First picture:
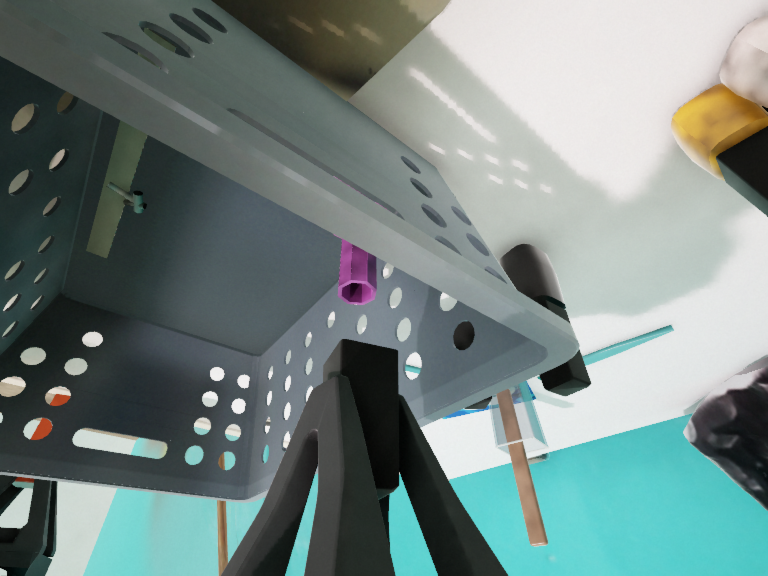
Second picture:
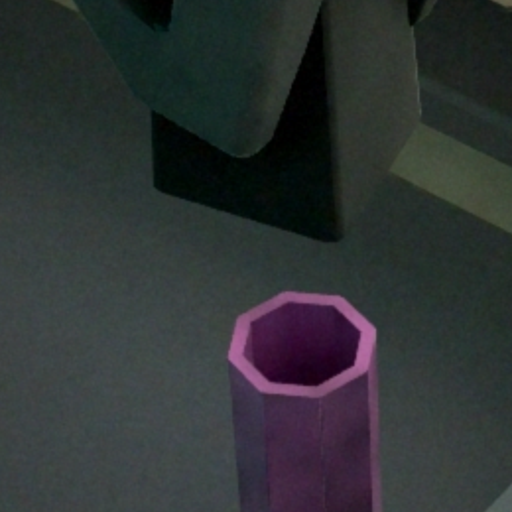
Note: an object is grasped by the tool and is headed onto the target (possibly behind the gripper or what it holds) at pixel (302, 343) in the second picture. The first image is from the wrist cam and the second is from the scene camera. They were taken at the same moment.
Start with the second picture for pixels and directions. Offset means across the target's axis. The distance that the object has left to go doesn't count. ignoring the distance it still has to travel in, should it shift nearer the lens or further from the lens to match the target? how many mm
further from the lens, 1.6 mm
